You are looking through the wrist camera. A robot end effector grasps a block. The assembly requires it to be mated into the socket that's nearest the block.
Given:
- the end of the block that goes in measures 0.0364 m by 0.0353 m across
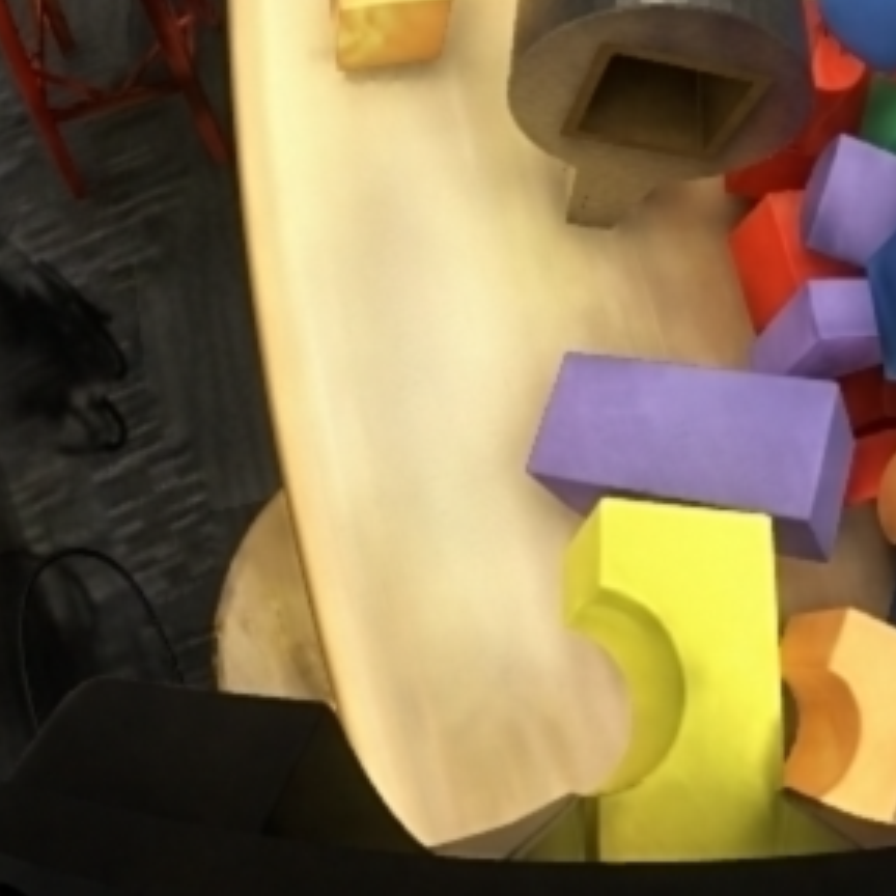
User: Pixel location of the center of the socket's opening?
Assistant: [661, 106]
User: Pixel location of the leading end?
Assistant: [662, 533]
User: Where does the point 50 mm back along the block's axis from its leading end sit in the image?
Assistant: [665, 764]
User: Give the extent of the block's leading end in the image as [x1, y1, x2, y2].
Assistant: [562, 494, 772, 564]
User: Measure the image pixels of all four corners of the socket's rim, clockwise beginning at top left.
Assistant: [613, 52], [755, 83], [702, 153], [575, 130]
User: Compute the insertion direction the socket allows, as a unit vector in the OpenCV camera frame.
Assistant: [0.00, -0.95, 0.32]
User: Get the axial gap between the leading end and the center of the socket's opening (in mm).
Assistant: 110 mm
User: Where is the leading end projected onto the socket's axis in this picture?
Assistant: [664, 533]
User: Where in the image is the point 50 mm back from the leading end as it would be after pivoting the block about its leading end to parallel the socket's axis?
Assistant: [662, 763]
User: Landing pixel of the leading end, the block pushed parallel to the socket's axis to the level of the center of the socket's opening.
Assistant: [659, 106]
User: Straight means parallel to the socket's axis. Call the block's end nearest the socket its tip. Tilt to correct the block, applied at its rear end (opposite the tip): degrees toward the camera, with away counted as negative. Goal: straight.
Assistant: -13°
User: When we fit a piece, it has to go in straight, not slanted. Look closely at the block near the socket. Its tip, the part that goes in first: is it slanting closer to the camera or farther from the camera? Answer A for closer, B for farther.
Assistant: B
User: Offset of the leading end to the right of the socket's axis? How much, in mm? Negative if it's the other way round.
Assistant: -1
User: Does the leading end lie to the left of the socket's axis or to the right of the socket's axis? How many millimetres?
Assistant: left, 1 mm
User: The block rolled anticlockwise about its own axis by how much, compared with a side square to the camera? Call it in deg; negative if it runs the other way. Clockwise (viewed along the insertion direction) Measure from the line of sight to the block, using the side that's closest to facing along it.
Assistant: -19
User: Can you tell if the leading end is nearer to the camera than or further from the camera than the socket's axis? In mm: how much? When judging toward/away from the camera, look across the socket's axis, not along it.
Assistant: 0 mm
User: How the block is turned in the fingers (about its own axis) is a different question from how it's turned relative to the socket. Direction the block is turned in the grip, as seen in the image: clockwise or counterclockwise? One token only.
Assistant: clockwise
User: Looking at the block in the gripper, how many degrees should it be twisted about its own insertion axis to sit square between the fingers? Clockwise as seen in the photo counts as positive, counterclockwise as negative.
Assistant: -19°
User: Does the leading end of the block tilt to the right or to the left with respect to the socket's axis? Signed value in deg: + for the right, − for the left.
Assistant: -1
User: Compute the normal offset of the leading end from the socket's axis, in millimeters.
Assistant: 1 mm
